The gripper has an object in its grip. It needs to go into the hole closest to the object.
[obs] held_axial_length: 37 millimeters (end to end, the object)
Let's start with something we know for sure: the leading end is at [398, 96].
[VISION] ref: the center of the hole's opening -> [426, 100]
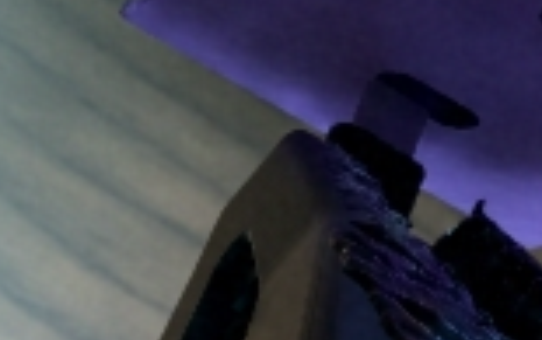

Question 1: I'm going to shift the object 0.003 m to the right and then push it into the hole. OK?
Yes. It's already straight, so go ahead.
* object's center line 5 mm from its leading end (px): [383, 135]
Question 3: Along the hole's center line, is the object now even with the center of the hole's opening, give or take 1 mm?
yes
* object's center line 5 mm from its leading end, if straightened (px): [385, 136]
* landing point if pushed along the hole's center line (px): [400, 92]
